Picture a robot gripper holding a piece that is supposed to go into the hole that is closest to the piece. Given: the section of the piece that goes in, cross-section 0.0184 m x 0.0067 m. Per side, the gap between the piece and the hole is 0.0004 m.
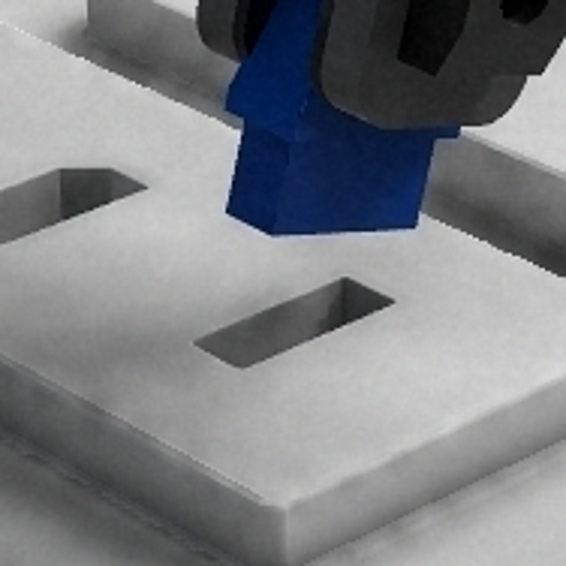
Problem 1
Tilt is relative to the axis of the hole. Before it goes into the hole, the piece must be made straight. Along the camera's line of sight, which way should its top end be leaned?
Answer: Toward the camera
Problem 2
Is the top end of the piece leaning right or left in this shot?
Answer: Right.
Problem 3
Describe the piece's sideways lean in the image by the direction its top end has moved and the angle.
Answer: Right, 13°
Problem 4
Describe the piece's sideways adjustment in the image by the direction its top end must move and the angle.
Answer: Left, 13°
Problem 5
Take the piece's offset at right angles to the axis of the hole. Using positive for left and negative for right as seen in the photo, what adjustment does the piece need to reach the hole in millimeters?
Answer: +3 mm
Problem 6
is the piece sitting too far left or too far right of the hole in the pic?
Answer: too far right
